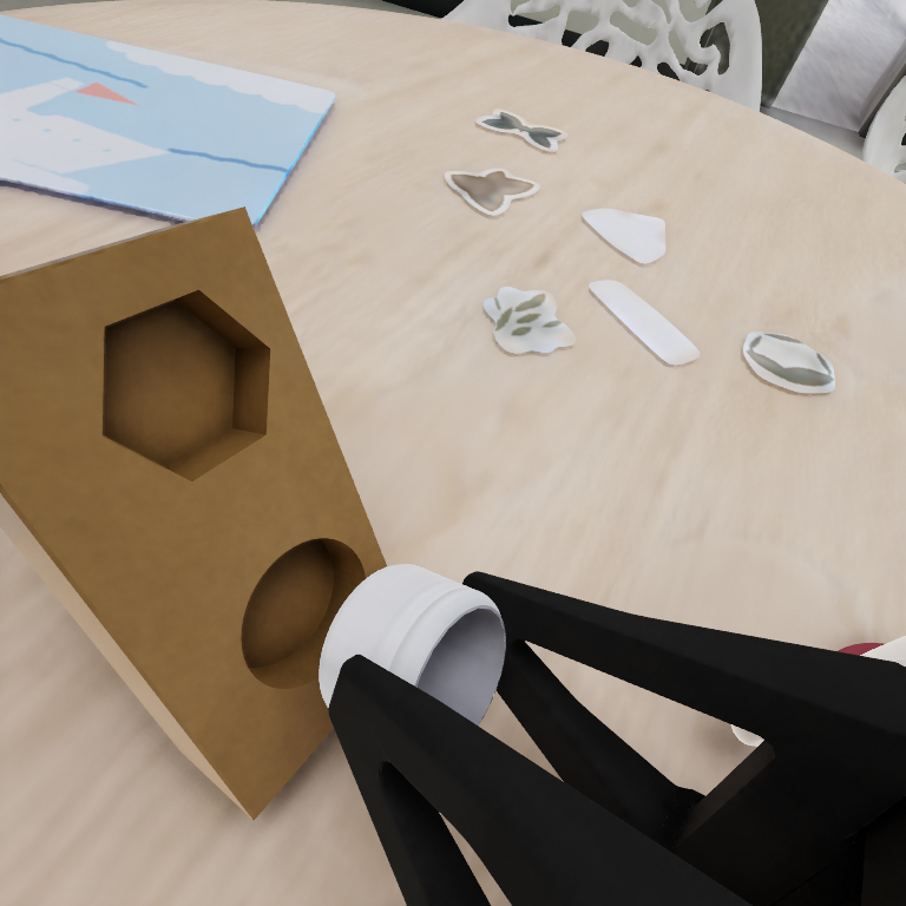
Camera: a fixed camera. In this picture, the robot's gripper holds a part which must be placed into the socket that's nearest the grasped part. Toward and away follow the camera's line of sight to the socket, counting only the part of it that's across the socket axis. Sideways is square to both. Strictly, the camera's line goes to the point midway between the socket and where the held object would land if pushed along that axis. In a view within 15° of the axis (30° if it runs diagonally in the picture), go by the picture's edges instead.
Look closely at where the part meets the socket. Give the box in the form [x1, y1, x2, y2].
[130, 340, 550, 760]
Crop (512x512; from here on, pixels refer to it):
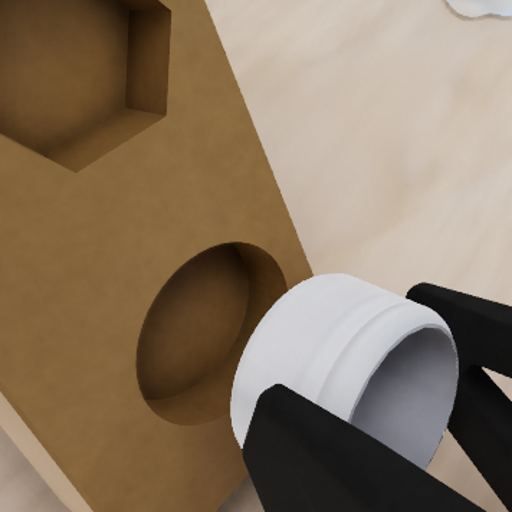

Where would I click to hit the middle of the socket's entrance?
(220, 332)

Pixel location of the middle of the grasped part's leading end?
(302, 363)

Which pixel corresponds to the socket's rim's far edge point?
(275, 358)

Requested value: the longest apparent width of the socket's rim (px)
197

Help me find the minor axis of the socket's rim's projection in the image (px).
135

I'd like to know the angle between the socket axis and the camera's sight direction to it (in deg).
43.5

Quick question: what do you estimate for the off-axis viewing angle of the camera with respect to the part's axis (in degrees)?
52.9

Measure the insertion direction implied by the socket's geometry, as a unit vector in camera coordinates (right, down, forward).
[-0.78, -0.13, 0.61]

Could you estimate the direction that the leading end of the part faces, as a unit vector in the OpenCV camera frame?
[-0.78, -0.18, 0.60]

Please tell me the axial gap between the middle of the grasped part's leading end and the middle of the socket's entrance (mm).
24

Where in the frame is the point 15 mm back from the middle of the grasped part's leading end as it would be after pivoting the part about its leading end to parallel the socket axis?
(370, 395)

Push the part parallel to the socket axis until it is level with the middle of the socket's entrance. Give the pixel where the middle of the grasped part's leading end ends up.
(215, 322)

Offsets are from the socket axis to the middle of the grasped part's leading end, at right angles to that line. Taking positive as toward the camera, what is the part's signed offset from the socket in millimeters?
+2 mm

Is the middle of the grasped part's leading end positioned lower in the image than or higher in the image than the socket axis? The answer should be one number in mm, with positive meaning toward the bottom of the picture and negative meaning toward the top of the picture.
-1

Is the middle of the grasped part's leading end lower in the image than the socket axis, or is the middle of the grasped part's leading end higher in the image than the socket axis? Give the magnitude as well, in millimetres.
1 mm higher

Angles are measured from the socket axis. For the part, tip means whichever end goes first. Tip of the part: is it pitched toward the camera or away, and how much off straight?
Toward, 2.5°

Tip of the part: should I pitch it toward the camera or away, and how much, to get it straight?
Away, 2.5°

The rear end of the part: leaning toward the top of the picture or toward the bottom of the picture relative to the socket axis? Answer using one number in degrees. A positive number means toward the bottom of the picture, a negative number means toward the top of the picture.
2.2

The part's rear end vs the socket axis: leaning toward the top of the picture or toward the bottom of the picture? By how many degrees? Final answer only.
2.2° down
